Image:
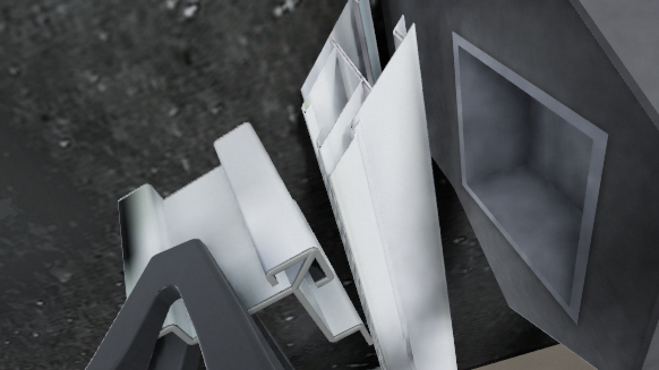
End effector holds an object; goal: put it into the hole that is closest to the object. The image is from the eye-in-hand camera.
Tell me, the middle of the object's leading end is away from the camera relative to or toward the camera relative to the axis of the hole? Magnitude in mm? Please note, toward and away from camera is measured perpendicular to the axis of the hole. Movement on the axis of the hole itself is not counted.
Toward, 2.9 mm
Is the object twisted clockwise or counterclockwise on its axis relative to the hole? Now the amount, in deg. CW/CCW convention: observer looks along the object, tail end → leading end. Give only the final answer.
Clockwise, 7°
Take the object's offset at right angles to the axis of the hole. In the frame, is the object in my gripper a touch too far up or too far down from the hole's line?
up
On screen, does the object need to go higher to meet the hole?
No
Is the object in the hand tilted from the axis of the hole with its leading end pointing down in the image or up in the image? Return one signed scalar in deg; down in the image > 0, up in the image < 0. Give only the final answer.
-11
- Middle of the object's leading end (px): [309, 228]
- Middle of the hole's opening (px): [510, 168]
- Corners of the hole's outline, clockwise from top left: [458, 44], [593, 139], [569, 307], [466, 183]
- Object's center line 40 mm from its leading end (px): [194, 292]
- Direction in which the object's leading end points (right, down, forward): [0.86, -0.49, -0.17]
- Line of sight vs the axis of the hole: 69°
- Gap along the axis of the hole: 57.0 mm
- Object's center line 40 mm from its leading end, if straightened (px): [184, 269]
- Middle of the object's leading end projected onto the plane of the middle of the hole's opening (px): [513, 162]
